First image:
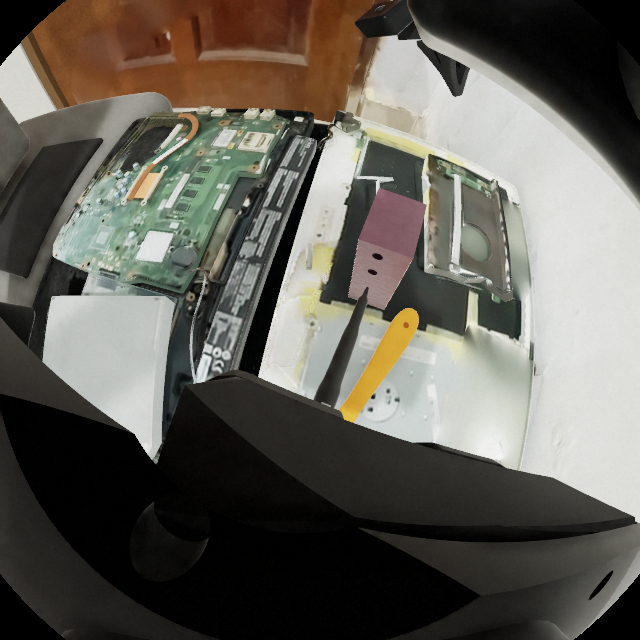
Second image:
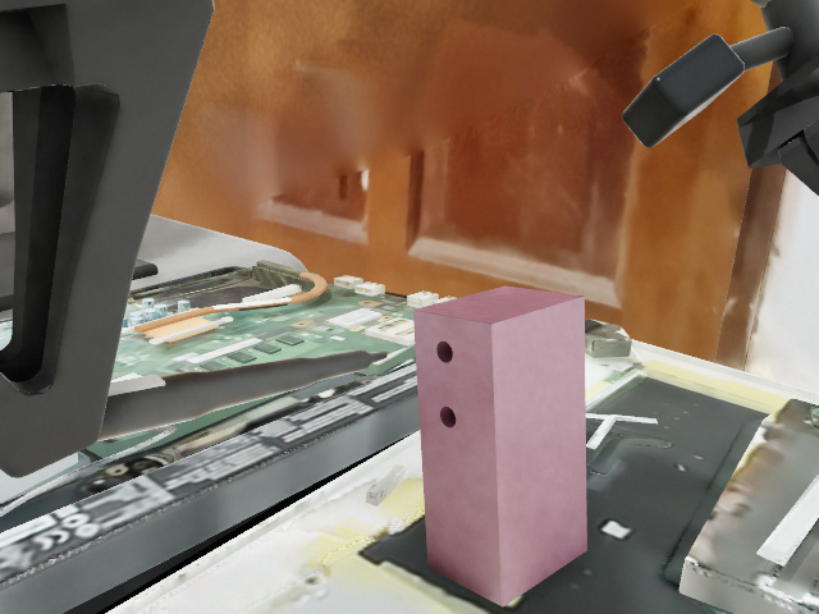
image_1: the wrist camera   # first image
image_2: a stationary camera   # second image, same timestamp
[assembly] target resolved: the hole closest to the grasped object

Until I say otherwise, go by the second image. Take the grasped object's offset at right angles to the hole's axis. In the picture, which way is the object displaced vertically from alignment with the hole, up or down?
Up

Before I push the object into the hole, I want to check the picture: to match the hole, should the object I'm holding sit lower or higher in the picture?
lower

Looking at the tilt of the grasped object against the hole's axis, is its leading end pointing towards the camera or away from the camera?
away

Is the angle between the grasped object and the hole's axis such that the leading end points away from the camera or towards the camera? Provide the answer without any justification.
away

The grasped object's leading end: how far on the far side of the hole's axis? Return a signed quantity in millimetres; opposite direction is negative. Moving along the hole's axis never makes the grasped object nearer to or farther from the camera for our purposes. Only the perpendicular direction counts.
-1.9
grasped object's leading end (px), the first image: [367, 287]
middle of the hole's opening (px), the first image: [377, 256]
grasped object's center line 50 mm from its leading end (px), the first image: [329, 390]
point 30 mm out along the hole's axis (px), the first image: [358, 308]
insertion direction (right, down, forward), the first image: [0.37, -0.89, 0.26]
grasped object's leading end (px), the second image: [385, 355]
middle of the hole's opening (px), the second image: [444, 352]
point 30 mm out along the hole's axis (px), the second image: [352, 381]
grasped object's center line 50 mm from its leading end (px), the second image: [190, 395]
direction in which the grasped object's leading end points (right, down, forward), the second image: [0.73, -0.11, 0.67]
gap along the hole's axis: 20.2 mm
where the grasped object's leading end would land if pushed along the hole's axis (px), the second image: [445, 337]
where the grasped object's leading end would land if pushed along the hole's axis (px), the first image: [379, 253]

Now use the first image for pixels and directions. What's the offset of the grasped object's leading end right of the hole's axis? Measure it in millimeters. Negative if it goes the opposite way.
0.4
